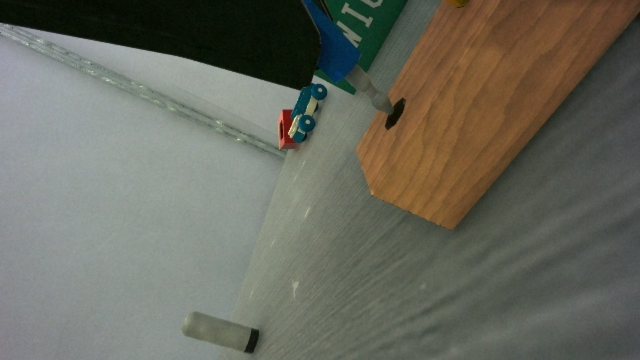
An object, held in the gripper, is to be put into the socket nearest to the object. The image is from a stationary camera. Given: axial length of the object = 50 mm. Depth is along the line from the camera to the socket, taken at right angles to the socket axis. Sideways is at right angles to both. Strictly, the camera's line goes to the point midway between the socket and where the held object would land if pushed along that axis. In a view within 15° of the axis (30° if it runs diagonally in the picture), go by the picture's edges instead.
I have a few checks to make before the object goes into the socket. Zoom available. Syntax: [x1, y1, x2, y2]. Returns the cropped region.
[280, 0, 460, 180]
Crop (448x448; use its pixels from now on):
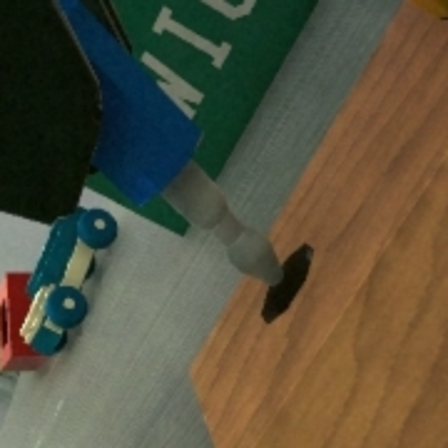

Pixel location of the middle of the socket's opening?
(286, 284)

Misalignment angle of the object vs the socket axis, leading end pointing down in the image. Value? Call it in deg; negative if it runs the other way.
15

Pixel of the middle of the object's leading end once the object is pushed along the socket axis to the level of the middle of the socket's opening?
(286, 284)

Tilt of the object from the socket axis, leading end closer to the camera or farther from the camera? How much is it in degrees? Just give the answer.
7 degrees farther

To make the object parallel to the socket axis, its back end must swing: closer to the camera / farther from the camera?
Farther

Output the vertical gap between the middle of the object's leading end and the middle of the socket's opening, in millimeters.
1

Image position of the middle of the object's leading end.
(278, 280)

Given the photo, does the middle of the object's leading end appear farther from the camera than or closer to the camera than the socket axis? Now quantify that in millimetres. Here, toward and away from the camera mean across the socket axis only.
0 mm

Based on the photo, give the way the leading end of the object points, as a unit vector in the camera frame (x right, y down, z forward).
[0.74, 0.56, 0.38]
